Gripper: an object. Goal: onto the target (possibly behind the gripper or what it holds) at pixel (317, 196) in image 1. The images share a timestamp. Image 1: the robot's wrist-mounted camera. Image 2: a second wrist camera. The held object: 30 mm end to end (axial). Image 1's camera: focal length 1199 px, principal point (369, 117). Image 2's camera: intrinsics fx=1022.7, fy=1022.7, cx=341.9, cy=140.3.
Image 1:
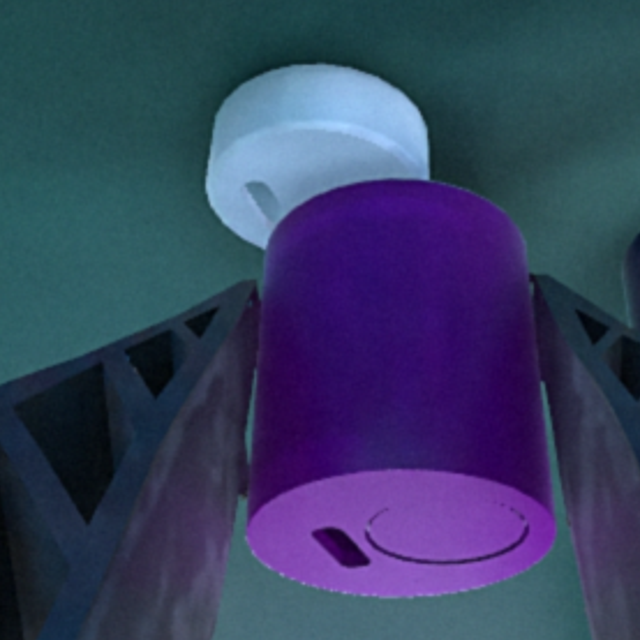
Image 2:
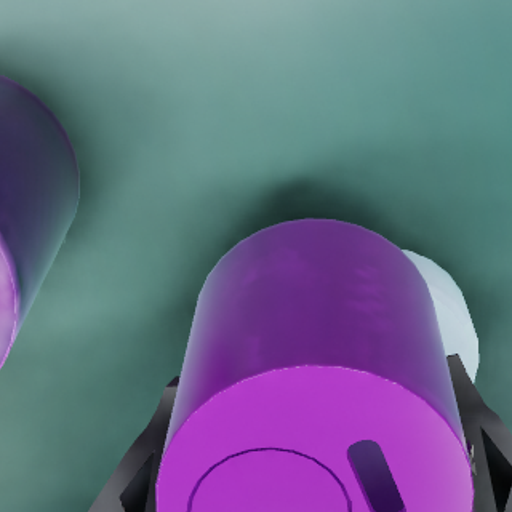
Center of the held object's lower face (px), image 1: (395, 259)
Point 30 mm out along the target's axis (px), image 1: (298, 470)
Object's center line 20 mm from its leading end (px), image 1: (399, 434)
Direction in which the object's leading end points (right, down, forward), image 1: [0.00, -0.74, 0.67]
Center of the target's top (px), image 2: (383, 362)
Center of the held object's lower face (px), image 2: (315, 327)
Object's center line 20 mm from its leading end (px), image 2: (315, 433)
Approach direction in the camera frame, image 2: [-0.05, -0.34, 0.94]
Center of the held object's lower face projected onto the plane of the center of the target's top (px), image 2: (314, 314)
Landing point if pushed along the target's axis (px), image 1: (395, 236)
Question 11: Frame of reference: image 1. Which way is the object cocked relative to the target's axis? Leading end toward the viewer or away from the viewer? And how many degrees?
0 deg
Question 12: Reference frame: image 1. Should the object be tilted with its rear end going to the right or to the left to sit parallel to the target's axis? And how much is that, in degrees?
Left, 1 deg
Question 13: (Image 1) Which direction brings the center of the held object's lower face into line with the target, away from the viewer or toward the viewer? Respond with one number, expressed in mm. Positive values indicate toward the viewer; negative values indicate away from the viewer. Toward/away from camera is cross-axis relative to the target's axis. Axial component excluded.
6.3
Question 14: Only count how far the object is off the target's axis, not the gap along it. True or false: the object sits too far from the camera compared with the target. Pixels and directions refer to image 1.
True
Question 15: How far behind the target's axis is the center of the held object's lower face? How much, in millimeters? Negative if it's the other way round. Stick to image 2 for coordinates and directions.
-7.4
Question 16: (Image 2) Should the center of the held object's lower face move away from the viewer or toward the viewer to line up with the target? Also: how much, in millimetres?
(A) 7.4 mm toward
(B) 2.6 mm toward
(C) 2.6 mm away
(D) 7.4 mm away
D
